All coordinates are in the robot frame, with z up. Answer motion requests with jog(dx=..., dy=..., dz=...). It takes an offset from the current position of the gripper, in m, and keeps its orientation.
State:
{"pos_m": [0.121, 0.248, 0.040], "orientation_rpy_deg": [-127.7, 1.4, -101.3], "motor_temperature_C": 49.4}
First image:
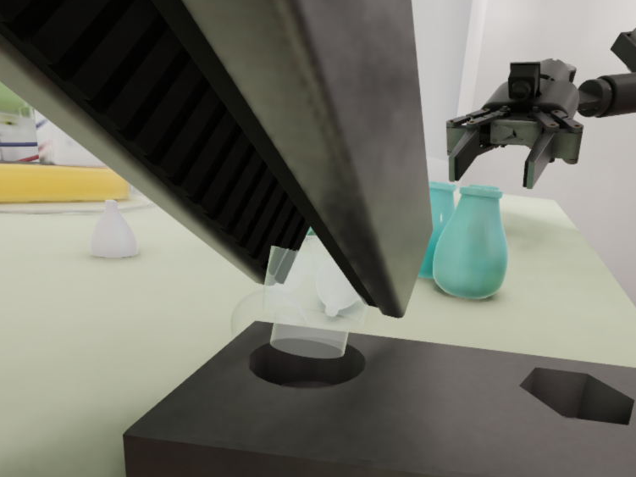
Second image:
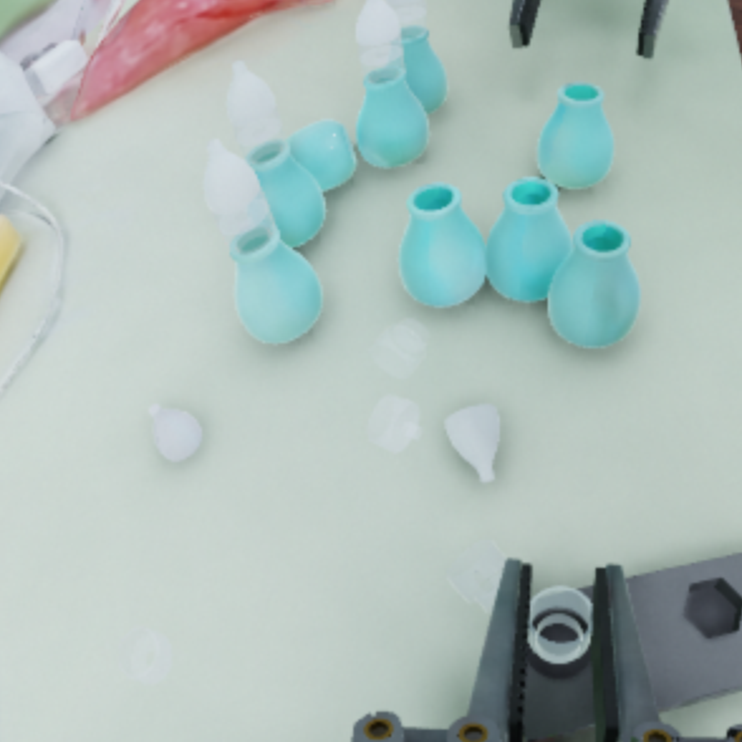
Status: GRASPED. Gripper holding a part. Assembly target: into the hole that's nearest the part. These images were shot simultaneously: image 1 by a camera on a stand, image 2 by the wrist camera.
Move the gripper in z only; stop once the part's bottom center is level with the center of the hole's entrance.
jog(dx=0.000, dy=0.000, dz=-0.002)
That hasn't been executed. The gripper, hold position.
jog(dx=0.000, dy=0.000, dz=0.000)
